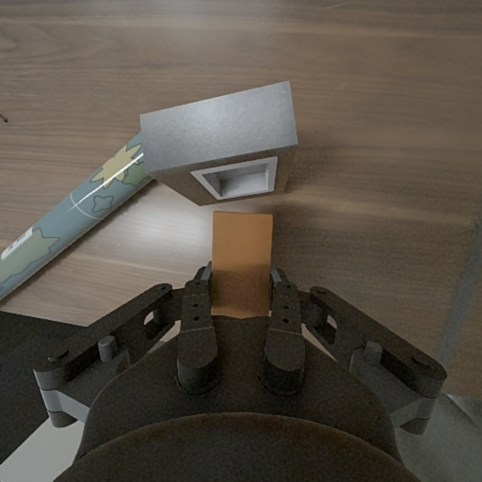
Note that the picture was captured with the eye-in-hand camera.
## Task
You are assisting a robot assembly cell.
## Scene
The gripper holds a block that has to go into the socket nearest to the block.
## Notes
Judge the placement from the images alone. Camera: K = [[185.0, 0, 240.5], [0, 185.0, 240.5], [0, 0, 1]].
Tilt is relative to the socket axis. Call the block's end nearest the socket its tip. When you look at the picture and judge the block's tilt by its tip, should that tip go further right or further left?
The tip should go further left.
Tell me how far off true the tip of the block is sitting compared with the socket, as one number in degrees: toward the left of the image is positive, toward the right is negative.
-10°
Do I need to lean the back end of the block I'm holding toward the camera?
Yes.
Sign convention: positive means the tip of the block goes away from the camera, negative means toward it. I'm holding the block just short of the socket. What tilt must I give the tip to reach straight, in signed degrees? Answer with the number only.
8
